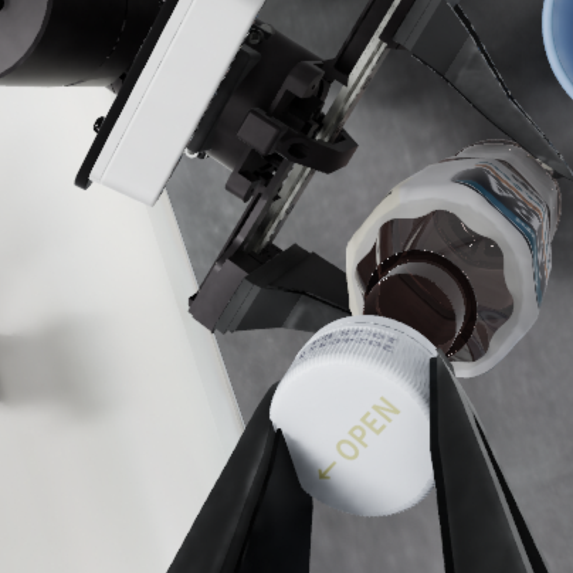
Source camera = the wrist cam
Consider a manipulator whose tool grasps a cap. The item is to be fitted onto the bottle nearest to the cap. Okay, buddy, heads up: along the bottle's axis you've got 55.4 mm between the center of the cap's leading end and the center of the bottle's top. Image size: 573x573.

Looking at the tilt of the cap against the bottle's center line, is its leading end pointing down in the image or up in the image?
up

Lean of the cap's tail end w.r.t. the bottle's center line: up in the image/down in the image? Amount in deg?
down, 9°

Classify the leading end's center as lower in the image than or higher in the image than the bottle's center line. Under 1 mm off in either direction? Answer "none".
higher

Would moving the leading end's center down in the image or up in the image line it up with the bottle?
down

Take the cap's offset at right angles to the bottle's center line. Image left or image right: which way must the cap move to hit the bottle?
Image left

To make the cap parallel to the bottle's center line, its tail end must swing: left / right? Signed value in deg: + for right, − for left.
-1
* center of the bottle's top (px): (408, 321)
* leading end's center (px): (375, 391)
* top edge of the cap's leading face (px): (372, 314)
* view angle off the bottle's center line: 22°
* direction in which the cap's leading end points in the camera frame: [0.27, -0.24, 0.93]
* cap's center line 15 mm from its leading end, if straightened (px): (350, 426)
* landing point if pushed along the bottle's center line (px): (433, 305)
